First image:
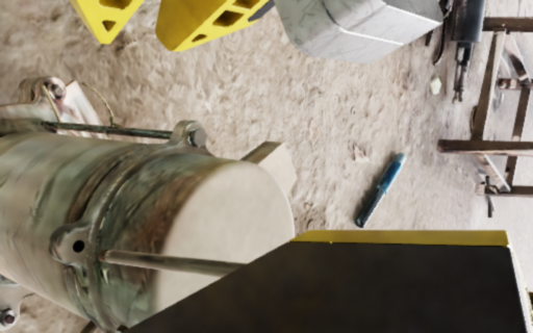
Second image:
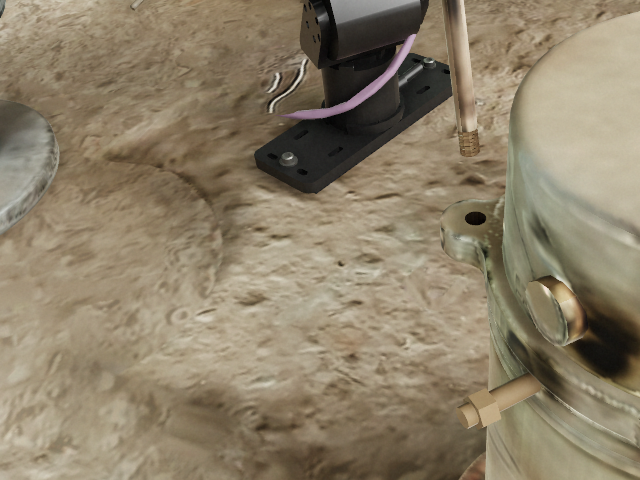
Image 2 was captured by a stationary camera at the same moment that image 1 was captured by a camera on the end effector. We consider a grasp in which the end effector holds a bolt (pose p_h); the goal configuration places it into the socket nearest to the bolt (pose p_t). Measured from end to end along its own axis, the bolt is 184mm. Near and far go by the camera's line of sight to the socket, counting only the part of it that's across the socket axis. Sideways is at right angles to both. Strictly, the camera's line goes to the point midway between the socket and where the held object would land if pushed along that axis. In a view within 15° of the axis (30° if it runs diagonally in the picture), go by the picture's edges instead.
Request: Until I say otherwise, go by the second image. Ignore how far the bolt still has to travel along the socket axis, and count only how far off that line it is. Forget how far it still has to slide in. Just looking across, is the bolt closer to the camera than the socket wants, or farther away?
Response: farther away
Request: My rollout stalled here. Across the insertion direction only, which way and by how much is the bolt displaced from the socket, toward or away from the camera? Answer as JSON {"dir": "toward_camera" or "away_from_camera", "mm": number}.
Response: {"dir": "away_from_camera", "mm": 0.8}
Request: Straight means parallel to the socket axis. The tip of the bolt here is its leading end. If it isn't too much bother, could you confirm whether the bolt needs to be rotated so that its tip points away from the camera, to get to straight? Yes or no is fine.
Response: Yes
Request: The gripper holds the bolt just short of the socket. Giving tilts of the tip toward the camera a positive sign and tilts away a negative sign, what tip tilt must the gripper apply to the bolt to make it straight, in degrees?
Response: -10°
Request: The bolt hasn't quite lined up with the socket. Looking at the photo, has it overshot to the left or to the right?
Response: It has overshot to the left.
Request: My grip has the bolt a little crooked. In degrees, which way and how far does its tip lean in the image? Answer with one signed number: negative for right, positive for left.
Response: -6°
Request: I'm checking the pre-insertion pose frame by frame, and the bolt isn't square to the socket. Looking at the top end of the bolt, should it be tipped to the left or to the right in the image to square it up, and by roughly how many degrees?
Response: To the right, about 6°
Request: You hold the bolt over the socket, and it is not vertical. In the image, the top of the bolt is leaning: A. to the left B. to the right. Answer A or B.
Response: A
